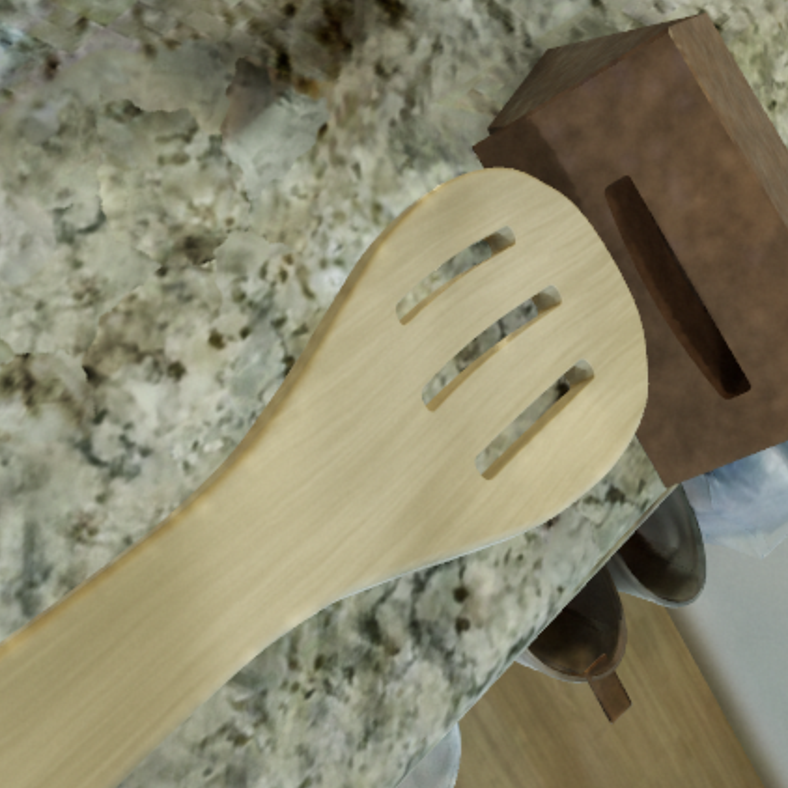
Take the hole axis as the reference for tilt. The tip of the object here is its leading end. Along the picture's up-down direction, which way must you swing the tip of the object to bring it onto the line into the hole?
Downward

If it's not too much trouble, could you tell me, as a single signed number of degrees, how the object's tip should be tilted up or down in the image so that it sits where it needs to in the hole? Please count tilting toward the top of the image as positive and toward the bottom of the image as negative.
-3°

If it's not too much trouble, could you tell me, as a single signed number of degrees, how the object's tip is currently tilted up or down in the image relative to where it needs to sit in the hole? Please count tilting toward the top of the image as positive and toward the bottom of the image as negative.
+3°

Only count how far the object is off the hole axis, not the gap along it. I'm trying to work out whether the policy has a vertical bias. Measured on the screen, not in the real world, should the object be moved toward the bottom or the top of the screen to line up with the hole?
Bottom

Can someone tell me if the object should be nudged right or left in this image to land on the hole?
It should be nudged right.

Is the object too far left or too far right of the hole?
left

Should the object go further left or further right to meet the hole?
right

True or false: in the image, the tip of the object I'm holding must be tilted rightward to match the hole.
False

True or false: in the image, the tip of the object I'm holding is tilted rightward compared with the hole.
True
